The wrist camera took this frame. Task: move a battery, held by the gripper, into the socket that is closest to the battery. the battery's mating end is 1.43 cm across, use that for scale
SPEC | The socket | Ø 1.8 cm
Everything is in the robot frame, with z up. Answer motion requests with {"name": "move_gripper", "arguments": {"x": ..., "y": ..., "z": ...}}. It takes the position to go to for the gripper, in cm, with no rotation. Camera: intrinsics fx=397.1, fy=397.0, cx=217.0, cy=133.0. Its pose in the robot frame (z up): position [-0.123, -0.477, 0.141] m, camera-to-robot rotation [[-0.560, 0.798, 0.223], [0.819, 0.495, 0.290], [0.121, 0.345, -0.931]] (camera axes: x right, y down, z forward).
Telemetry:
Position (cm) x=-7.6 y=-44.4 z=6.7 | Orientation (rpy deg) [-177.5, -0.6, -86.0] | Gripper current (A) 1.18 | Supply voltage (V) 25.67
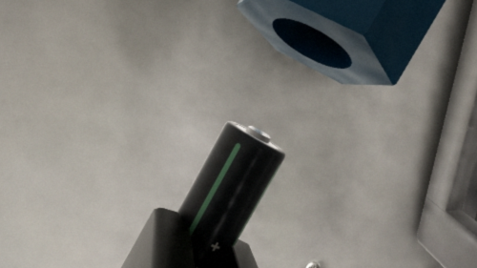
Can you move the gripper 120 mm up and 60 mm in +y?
{"name": "move_gripper", "arguments": {"x": -7.6, "y": -38.4, "z": 18.7}}

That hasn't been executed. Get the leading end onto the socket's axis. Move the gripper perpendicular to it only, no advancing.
{"name": "move_gripper", "arguments": {"x": -7.6, "y": -44.5, "z": 6.8}}
